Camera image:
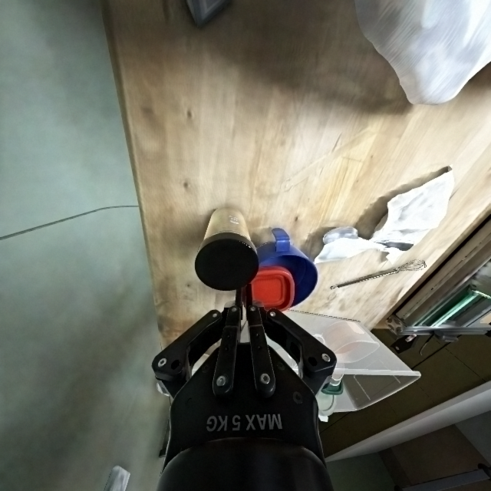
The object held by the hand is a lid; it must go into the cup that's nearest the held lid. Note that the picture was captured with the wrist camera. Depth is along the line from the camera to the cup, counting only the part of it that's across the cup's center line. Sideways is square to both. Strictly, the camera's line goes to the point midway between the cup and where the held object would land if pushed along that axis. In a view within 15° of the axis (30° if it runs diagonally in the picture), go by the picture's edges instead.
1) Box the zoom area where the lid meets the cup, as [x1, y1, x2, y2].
[190, 190, 360, 360]
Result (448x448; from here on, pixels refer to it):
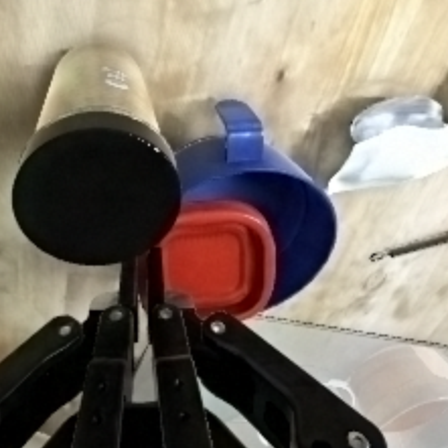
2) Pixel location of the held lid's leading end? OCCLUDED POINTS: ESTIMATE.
[199, 263]
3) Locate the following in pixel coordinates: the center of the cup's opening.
[239, 253]
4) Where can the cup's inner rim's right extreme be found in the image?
[334, 220]
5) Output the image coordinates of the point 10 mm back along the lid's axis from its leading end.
[202, 276]
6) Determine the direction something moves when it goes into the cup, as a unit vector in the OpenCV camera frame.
[-0.11, -0.48, 0.87]
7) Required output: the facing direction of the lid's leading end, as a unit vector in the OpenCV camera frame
[-0.02, -0.34, 0.94]
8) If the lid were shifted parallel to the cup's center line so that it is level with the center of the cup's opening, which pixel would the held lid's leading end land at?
[195, 251]
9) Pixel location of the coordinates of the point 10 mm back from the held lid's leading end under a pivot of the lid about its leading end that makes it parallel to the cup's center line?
[204, 279]
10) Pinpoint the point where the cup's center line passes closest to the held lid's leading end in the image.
[245, 265]
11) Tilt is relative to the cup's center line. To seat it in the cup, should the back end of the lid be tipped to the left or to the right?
right
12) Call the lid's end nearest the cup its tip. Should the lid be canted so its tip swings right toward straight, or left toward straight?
Left
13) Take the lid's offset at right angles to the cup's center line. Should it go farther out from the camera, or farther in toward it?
Farther out from the camera, 12 mm.
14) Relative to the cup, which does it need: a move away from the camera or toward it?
away
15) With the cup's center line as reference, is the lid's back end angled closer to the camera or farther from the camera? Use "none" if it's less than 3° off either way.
closer
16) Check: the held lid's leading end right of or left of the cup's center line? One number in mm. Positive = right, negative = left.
-21
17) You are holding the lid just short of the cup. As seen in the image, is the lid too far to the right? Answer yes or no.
No
